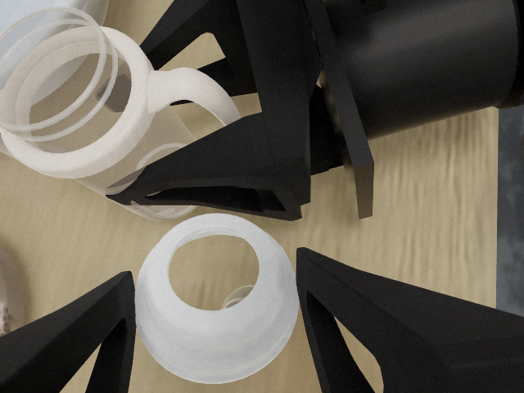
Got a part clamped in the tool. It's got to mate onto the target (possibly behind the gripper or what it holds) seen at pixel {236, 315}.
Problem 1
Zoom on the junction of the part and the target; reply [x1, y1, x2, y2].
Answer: [120, 143, 370, 393]
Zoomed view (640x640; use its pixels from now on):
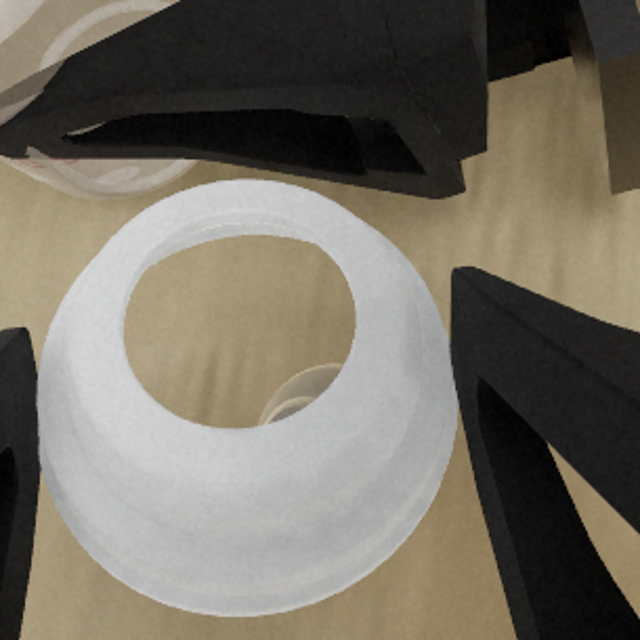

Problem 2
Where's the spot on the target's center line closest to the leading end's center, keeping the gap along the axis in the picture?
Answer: (271, 439)

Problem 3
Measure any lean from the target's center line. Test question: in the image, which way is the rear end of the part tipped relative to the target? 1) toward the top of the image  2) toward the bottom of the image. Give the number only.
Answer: 1

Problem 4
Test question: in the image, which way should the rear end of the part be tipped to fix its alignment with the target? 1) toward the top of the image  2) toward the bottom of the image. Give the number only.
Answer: 2

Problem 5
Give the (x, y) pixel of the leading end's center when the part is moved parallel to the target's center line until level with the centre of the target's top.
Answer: (276, 401)

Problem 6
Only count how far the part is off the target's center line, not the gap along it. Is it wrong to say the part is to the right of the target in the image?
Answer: Yes

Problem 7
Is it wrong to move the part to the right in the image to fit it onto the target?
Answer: No

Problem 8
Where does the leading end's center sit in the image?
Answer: (250, 395)

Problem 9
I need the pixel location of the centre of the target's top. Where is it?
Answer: (296, 442)

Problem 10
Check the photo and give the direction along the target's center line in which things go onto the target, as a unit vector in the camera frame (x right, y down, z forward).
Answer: [0.18, 0.30, 0.94]

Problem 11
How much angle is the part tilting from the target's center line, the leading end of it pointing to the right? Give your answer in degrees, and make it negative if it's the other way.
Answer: -12

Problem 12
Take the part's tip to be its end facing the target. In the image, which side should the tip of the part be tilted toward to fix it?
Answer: Right

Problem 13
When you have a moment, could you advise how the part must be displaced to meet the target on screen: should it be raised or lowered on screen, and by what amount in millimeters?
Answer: Lowered, 5 mm

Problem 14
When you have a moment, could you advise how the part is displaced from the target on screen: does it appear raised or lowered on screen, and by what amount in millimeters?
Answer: Raised, 5 mm

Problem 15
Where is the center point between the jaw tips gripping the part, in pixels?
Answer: (246, 341)

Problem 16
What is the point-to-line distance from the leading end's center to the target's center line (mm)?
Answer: 6 mm
